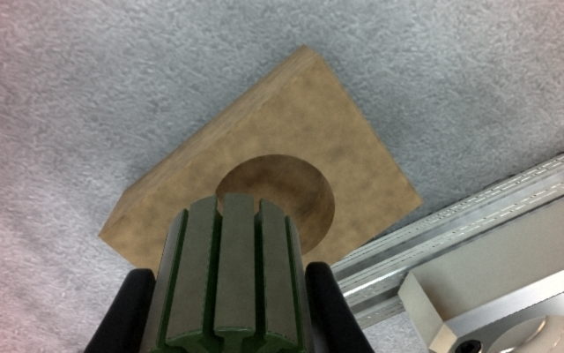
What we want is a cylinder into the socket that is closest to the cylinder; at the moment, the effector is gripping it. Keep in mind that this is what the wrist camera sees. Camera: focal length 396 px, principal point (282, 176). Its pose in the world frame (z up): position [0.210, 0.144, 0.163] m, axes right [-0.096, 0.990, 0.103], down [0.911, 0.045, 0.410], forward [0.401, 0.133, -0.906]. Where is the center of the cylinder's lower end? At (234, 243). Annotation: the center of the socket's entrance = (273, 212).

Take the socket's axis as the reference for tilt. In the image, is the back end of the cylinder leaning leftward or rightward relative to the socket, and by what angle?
Leftward, 2°
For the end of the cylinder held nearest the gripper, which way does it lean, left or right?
left
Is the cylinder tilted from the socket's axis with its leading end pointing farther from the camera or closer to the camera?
closer
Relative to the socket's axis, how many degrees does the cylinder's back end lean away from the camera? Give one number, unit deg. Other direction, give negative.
11
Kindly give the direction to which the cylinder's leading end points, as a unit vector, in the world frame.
[-0.20, 0.02, -0.98]
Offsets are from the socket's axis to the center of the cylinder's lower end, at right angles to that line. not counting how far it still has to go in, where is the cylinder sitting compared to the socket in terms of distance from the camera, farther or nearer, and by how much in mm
nearer, 2.1 mm
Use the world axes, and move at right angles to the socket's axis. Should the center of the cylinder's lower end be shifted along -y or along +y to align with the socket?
+y
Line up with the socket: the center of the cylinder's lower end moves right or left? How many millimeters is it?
right, 13.9 mm
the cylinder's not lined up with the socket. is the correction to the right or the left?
to the right
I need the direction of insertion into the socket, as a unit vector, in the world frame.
[0.00, 0.00, -1.00]
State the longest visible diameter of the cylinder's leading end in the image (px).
132 px
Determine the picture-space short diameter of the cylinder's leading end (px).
94 px
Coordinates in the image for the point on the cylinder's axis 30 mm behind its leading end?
(230, 331)
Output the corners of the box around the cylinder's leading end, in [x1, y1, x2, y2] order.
[167, 192, 298, 286]
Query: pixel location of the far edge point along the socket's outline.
(276, 263)
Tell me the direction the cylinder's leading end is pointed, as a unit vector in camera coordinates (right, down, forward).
[-0.07, -0.58, 0.81]
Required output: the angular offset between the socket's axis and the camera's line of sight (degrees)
30°
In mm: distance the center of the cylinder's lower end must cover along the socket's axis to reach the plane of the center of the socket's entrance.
20.6 mm
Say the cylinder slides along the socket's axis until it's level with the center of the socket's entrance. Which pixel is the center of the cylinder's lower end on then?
(234, 210)
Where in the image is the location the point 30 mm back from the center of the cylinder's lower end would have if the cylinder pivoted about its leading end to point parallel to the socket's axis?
(233, 314)
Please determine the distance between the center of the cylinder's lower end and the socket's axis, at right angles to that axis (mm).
14.1 mm
